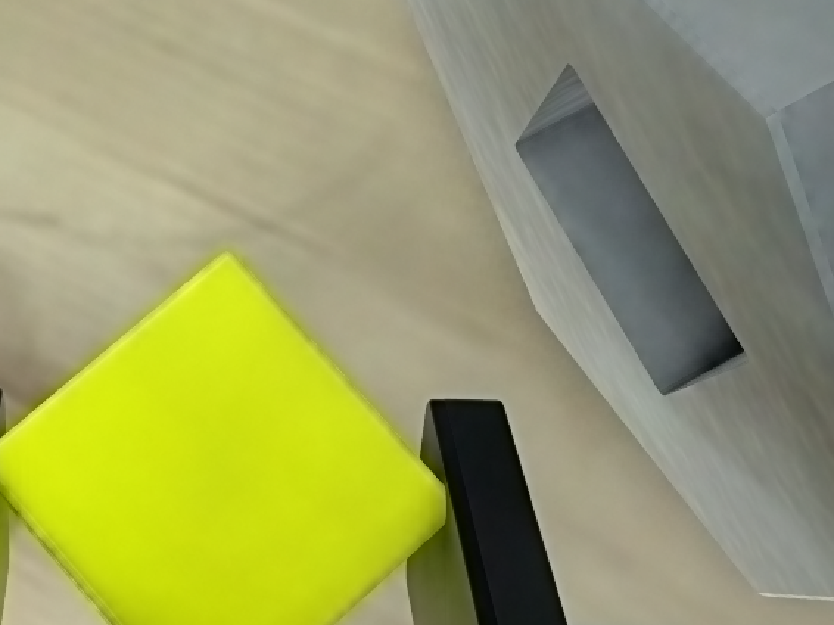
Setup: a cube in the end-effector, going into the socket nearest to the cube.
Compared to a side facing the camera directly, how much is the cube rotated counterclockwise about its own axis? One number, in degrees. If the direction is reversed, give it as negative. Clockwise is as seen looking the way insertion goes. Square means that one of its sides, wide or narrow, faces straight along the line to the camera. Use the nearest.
4
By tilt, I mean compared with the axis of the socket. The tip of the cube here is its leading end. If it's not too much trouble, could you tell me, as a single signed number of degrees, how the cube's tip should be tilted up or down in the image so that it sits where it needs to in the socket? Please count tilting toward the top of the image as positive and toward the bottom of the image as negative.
-12°
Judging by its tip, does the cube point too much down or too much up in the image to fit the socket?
up
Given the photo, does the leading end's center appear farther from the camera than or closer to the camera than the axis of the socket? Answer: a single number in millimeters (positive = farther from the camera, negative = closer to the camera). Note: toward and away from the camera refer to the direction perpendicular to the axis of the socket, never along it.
-2.1
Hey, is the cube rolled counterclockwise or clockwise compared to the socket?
counterclockwise
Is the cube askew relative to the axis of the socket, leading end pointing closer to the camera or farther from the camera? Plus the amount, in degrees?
6° farther
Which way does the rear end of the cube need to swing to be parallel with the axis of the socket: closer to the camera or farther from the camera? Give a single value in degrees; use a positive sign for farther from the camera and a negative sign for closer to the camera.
6
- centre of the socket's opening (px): (619, 242)
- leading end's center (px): (327, 403)
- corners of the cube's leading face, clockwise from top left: (228, 244), (465, 506), (411, 539), (216, 320)
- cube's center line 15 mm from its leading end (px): (207, 508)
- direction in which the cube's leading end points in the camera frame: [0.75, -0.63, 0.19]
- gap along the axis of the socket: 32.6 mm
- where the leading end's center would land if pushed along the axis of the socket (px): (626, 241)
